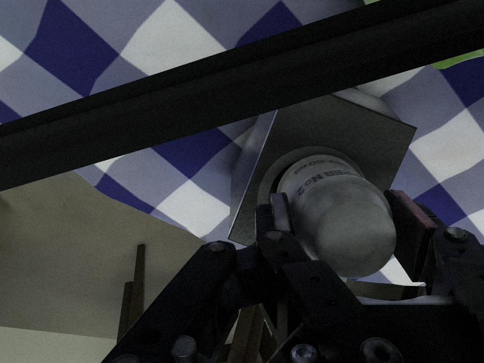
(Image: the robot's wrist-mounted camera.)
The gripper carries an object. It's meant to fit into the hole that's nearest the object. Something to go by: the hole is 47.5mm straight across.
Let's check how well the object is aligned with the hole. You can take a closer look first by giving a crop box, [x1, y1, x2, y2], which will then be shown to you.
[230, 110, 400, 280]
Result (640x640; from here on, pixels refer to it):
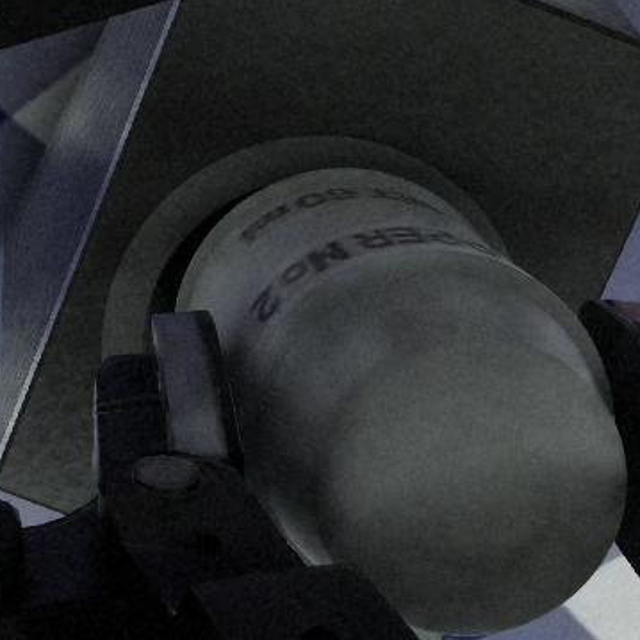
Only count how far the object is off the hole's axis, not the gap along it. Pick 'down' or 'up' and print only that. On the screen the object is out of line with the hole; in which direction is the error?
up
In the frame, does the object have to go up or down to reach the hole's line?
It has to go down in the frame.
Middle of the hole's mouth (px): [313, 347]
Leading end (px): [338, 333]
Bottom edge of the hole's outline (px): [308, 511]
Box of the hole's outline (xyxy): [143, 178, 484, 510]
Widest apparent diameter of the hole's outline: 345 px
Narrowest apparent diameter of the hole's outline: 330 px
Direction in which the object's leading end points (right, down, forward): [0.02, -0.17, 0.99]
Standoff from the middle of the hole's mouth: 0.0012 m
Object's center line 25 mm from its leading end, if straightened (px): [374, 375]
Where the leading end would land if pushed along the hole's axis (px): [337, 331]
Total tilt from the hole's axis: 0°
